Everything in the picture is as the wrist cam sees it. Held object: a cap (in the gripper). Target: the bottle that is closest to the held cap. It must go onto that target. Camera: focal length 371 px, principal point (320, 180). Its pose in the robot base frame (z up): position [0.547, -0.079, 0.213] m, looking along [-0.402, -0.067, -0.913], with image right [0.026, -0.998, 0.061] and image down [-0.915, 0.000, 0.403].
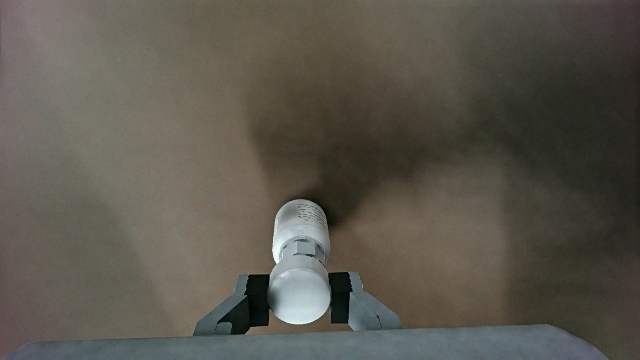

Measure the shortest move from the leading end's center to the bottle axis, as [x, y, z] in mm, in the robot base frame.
[-2.0, -1.7, 0.0]

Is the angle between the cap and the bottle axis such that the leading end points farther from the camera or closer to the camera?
Farther

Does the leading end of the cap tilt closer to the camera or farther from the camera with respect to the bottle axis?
Farther

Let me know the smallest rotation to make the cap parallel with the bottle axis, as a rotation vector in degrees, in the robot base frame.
[1, -7, 0]

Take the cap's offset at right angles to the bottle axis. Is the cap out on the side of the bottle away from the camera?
No

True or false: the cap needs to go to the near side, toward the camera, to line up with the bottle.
False

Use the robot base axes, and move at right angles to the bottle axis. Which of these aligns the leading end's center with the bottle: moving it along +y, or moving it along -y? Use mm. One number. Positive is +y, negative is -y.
-1.7

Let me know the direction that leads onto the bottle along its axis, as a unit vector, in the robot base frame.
[0.00, 0.00, -1.00]
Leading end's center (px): (299, 281)
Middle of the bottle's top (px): (302, 271)
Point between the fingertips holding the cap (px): (299, 282)
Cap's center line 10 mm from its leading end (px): (299, 293)
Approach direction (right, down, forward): [-0.06, -0.40, 0.91]
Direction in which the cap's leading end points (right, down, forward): [-0.05, -0.29, 0.96]
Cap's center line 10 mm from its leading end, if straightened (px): (299, 295)
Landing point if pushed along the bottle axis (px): (299, 268)
